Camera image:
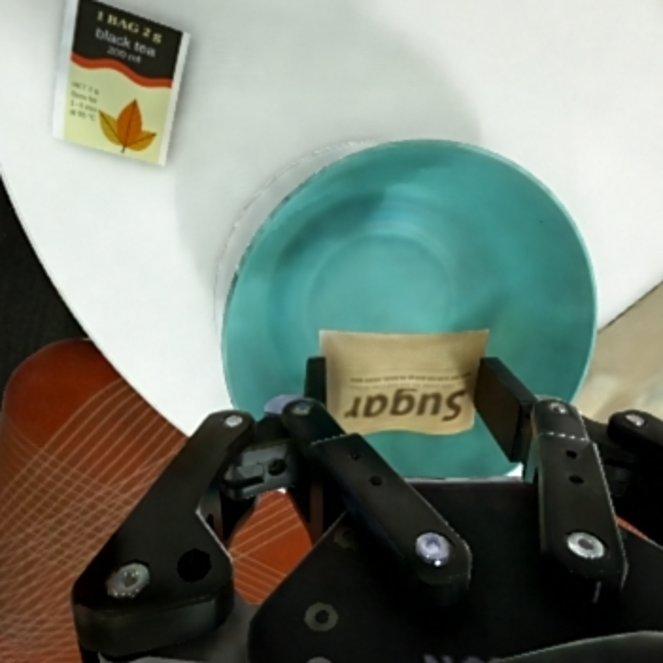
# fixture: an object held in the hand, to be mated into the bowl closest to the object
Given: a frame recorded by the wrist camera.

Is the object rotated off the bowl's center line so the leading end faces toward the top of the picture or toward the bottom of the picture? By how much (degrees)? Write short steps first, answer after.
Leading end at [399, 388]
10 mm back along its center line: [403, 401]
If it were straight, that would be at [407, 399]
The difference has a component of 1.6 px toward the bottom of the picture
At about 2.45 px/mm, that's 1.6 / 2.45 = 0.7 mm
Its tail end leans asin(0.7 / 10) = 4° that way, so its leading end points toward the top of the picture
Answer: Up, 4 degrees
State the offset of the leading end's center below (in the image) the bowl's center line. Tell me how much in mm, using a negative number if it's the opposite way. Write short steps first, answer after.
Leading end at [399, 388], bowl at [422, 349]
Gap along the axis ≈ 20.5 mm
Pushed straight in, it lands at [385, 369]
Its miss has a component of 17.9 px toward the bottom of the picture
Scale that way ≈ 2.14 px/mm
Offset = 17.9 / 2.14 = 8.4 mm
Answer: +8.4
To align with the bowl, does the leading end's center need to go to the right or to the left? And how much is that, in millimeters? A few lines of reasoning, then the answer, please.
Leading end at [399, 388], bowl at [422, 349]
Gap along the axis ≈ 20.5 mm
Pushed straight in, it lands at [385, 369]
Its miss has a component of 35.9 px to the left
Scale that way ≈ 2.2 px/mm
Offset = 35.9 / 2.2 = 16.3 mm
Answer: Right, 16.3 mm
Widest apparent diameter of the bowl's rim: 383 px
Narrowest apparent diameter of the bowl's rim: 348 px
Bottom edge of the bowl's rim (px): [412, 509]
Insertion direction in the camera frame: [-0.16, -0.28, 0.95]
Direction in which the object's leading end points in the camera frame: [-0.03, -0.35, 0.94]
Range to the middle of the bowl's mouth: 19.4 cm
